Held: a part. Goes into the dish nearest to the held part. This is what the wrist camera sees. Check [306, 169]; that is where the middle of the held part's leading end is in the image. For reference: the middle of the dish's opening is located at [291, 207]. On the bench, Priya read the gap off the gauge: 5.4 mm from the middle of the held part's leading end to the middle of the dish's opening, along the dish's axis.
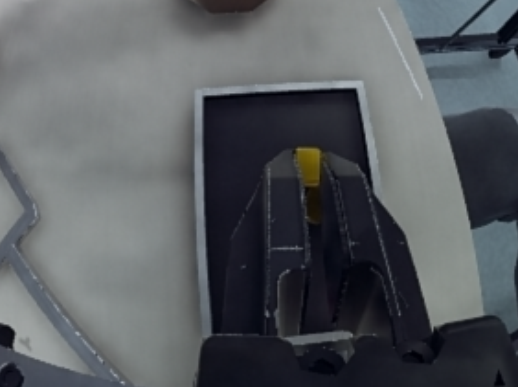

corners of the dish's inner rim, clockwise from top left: [201, 95], [357, 86], [387, 324], [210, 341]
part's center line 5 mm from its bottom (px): [307, 166]
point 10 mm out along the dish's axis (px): [293, 202]
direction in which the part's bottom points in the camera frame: [0.04, 0.20, 0.98]
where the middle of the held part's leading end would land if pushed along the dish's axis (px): [304, 173]
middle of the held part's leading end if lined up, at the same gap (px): [292, 204]
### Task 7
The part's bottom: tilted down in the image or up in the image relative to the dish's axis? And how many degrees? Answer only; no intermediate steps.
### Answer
up, 6°
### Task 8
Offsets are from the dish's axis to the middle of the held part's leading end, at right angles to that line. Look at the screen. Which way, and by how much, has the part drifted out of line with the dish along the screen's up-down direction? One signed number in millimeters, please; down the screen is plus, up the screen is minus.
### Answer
-11.4 mm
